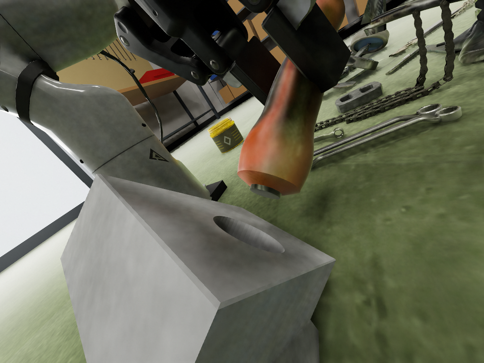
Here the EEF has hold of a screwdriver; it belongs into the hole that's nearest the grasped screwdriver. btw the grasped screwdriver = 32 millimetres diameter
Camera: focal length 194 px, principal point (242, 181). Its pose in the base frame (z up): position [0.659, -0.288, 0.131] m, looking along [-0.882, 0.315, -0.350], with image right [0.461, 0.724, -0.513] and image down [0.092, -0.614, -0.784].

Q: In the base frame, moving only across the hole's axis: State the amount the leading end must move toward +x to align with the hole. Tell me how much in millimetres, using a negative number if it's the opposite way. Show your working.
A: Move to the right ≈ 0.3 mm, along [0.57, 0.38, -0.73]
Move away from the viewer ≈ 0.1 mm, along [-0.81, 0.37, -0.45]
x: 0.3 × 0.57 + 0.1 × -0.81 = 0.1 mm
Final answer: 0.1

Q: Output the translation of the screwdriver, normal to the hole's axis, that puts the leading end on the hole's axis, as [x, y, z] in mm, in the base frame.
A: [0.1, 0.1, -0.3]

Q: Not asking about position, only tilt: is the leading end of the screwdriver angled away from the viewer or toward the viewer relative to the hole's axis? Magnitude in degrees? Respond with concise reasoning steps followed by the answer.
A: Leading end at (264, 193)
50 mm back along its center line: (293, 98)
If it were straight, that would be at (309, 88)
The difference has a component of 11.7 px away from the viewer
At about 1.14 px/mm, that's 11.7 / 1.14 = 10.3 mm
Its rear end leans asin(10.3 / 50) = 12° that way, so its leading end points toward the viewer
Final answer: 12° toward

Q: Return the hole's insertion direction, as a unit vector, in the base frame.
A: [-0.10, -0.85, -0.52]

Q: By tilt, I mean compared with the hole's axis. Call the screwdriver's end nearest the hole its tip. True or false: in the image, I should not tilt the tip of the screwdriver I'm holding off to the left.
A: False

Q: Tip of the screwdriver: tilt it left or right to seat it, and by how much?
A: Left by 6°

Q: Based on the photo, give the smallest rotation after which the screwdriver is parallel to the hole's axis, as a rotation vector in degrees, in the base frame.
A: [2, 7, -11]
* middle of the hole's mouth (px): (248, 232)
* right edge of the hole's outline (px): (284, 249)
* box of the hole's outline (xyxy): [213, 215, 284, 253]
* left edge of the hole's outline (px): (214, 216)
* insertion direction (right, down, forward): [-0.40, 0.92, 0.00]
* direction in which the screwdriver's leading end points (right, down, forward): [-0.31, 0.93, -0.21]
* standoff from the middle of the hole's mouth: 18.2 mm
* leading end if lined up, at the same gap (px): (265, 194)
